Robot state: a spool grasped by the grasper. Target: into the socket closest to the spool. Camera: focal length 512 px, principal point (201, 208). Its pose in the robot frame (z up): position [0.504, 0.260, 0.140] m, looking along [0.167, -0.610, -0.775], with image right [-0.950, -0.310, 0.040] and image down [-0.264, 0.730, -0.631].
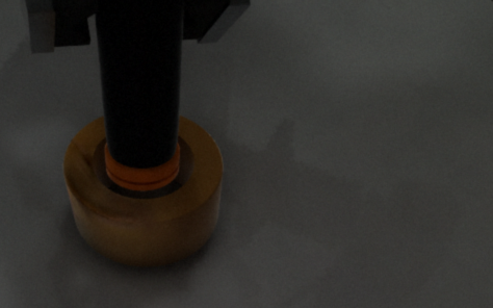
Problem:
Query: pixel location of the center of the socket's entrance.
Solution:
(143, 159)
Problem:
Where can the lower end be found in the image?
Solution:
(142, 167)
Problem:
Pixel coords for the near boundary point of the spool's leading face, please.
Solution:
(144, 192)
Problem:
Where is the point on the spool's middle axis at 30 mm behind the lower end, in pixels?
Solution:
(140, 54)
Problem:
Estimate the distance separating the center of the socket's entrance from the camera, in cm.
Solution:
14.2 cm
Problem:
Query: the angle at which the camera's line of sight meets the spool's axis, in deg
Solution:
50°
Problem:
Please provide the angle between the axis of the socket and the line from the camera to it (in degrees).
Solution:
45°
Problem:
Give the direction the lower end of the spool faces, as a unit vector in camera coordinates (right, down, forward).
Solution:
[-0.06, 0.71, 0.70]
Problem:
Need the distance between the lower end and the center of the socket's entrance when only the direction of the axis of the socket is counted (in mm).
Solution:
10.2 mm
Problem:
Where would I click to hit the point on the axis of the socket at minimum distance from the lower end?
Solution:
(142, 132)
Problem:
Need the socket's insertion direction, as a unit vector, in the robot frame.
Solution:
[0.00, 0.00, -1.00]
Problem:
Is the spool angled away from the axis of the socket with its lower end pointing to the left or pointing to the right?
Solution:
left
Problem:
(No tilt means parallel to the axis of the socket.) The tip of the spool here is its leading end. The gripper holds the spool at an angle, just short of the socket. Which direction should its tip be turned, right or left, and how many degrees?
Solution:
Right, 2 degrees
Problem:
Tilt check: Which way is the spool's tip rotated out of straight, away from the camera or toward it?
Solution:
The tip is rotated 6° toward the camera.
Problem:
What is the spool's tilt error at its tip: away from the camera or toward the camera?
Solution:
The tip is off by 6° toward the camera.
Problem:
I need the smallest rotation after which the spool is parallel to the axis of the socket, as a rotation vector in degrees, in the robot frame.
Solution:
[-6, -1, 0]
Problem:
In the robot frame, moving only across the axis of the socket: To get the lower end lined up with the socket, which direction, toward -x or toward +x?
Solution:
+x
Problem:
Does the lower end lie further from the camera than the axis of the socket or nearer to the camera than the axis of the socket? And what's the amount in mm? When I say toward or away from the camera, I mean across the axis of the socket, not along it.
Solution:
nearer, 12.6 mm
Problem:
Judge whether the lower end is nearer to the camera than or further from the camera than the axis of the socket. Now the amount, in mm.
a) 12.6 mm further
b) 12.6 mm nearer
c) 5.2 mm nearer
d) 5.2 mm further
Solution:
b
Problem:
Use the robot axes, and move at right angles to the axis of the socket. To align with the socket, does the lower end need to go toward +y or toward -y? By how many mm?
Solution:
-y, 11.6 mm
